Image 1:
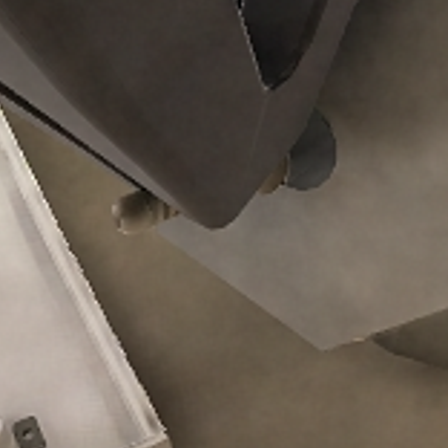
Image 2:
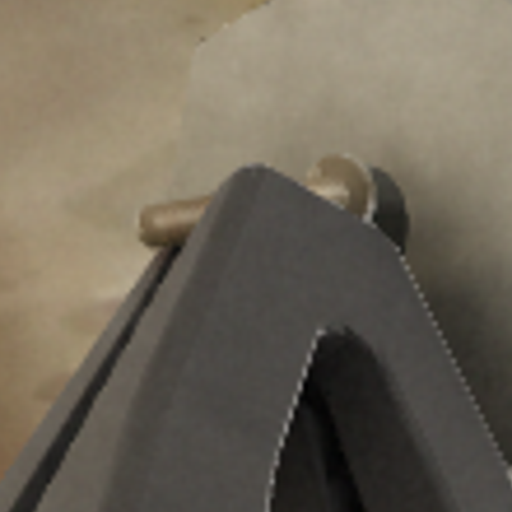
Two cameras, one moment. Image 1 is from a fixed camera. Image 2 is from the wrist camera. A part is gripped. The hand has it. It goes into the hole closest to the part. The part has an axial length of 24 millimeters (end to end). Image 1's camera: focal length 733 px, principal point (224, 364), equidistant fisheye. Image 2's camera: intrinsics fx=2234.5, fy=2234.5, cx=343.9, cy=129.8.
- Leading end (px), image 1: (266, 161)
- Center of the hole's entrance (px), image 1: (290, 142)
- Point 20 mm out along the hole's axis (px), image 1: (165, 226)
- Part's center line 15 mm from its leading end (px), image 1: (187, 191)
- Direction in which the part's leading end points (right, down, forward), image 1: [0.51, -0.40, 0.76]
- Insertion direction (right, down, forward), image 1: [0.58, -0.55, 0.60]
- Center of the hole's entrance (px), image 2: (357, 230)
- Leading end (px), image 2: (350, 192)
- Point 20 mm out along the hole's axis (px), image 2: (175, 203)
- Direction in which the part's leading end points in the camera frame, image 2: [0.60, -0.08, 0.79]
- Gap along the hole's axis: 1.3 mm
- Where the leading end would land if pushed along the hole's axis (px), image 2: (361, 194)
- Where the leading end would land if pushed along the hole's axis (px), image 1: (273, 156)
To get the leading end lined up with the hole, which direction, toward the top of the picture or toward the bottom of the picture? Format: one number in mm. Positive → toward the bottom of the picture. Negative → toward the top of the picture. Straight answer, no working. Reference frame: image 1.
-0.2
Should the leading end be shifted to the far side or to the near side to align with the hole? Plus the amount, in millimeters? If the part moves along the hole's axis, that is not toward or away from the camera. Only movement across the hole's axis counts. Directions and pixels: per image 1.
2.9 mm to the near side
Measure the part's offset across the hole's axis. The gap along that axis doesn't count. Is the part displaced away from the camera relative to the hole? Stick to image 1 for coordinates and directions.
Yes
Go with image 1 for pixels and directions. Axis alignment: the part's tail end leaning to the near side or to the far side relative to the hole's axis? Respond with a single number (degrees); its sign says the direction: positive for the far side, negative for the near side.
-12
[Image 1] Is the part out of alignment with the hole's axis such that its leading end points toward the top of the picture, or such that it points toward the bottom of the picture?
Down
